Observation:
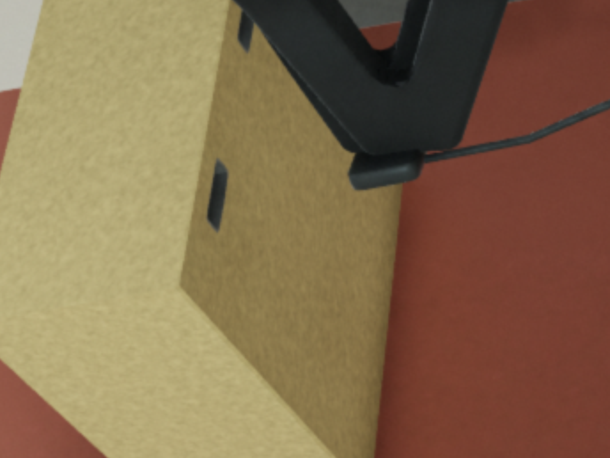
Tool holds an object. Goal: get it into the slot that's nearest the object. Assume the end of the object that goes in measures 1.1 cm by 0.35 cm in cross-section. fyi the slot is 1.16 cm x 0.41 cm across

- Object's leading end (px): (354, 166)
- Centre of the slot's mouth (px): (217, 195)
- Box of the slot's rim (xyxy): [206, 158, 228, 232]
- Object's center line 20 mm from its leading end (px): (481, 141)
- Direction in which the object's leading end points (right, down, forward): [-0.87, 0.17, 0.47]
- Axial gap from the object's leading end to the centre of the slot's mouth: 24 mm
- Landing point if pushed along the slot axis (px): (217, 193)
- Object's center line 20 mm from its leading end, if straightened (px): (479, 142)
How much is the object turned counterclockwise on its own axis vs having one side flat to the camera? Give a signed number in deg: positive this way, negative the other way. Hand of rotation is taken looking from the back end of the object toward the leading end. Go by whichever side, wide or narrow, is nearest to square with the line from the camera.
28
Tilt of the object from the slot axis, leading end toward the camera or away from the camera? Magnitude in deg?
3° toward
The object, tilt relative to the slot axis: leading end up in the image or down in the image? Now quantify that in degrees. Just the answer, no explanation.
0°
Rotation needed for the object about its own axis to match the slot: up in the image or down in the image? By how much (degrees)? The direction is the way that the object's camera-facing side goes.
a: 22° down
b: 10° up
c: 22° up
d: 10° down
a
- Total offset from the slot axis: 0 mm
